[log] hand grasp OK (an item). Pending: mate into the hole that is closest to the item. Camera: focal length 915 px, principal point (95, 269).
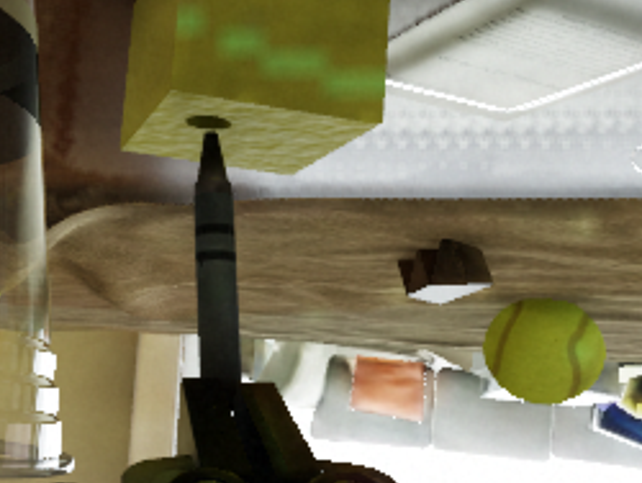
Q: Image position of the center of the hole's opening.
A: (208, 123)

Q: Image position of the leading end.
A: (210, 131)

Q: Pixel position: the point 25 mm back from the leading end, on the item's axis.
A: (215, 244)

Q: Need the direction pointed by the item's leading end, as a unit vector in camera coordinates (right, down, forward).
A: [0.00, -0.95, 0.30]

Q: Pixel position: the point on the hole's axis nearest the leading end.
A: (207, 133)

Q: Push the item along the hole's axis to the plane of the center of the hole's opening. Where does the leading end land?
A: (211, 120)

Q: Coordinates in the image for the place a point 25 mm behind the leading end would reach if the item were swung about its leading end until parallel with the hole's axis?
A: (201, 248)

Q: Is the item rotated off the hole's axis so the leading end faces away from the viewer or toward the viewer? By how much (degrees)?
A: 8° away

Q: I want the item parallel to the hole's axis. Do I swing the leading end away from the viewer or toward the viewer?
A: Toward

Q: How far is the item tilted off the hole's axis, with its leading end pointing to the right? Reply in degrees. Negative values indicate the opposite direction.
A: -6

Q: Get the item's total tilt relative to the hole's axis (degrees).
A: 10
